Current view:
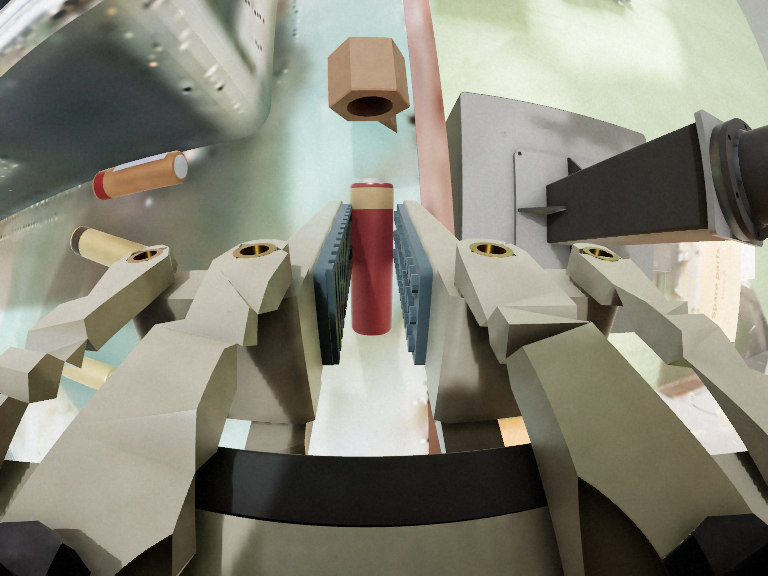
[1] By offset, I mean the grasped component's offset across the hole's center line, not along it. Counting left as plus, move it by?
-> -1.0 mm

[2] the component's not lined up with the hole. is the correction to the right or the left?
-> to the right

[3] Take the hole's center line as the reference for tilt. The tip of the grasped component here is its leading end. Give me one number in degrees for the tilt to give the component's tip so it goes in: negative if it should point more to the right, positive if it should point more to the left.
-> +4.0°

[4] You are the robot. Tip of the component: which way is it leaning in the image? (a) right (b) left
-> a

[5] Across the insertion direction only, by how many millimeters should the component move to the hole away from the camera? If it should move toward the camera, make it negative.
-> -3.8 mm

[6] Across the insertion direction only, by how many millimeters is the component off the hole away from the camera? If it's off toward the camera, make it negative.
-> +3.8 mm

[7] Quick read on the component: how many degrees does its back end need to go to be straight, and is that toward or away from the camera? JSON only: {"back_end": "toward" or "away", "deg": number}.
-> {"back_end": "toward", "deg": 9.9}

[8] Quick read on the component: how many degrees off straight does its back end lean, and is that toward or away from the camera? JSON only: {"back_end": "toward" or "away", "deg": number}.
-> {"back_end": "away", "deg": 9.9}

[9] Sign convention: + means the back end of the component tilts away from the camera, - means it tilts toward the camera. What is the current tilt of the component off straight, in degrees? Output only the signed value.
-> +9.9
